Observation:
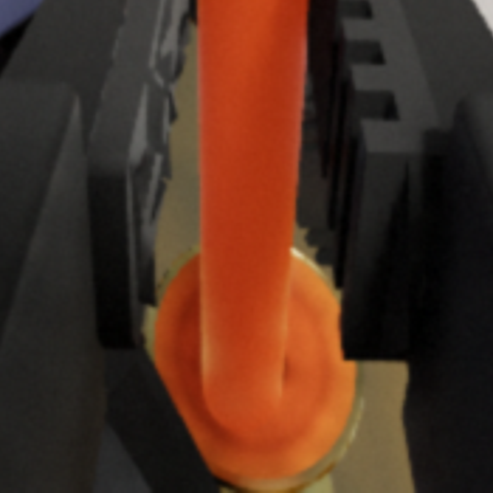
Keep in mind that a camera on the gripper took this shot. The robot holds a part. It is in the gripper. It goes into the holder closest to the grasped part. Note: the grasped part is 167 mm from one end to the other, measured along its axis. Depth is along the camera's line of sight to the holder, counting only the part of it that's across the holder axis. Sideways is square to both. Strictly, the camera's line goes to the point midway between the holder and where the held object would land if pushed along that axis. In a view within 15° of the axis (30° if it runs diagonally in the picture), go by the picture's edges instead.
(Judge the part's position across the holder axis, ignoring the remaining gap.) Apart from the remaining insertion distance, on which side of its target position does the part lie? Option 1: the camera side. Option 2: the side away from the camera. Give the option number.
1
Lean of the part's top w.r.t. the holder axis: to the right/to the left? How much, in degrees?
11° left
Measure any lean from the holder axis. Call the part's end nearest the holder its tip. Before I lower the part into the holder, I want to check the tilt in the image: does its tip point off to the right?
Yes
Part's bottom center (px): [242, 386]
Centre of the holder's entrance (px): [256, 343]
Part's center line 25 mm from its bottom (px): [245, 284]
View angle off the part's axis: 24°
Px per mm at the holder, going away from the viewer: 6.8
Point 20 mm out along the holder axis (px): [287, 270]
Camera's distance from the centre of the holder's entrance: 13.4 cm
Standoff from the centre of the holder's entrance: 1.1 mm
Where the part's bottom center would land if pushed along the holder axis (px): [240, 389]
